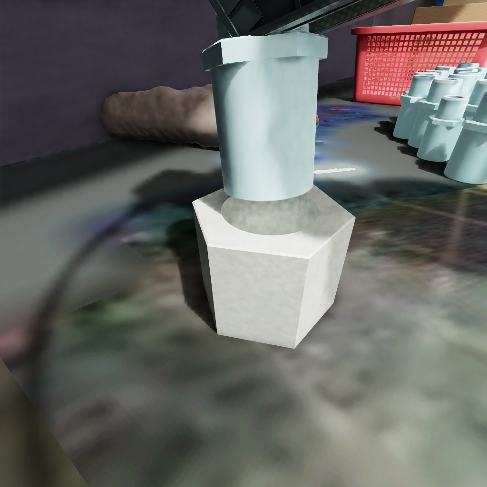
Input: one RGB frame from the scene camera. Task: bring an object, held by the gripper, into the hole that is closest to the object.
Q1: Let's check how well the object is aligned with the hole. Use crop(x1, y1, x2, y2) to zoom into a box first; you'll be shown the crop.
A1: crop(100, 20, 370, 290)
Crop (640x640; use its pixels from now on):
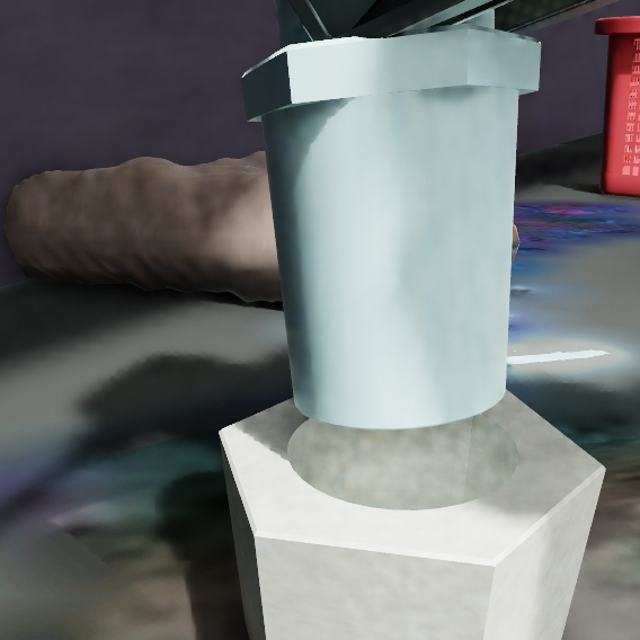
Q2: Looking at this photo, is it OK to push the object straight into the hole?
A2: No. Swing the object's top 4° right and 7° toward the camera, pivoting on its leading end. Then guide it straight in.
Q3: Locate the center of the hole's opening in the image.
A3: x=401, y=446
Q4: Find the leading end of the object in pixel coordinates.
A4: x=398, y=394
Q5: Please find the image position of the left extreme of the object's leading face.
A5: x=295, y=399
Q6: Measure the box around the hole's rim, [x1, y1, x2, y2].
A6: [287, 397, 518, 510]
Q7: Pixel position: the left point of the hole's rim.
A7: x=288, y=442
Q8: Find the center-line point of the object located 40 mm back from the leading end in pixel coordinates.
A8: x=386, y=70
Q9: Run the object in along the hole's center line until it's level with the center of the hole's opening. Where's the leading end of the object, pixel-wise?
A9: x=396, y=445
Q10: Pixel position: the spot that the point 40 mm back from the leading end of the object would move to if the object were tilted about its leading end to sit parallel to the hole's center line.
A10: x=411, y=65
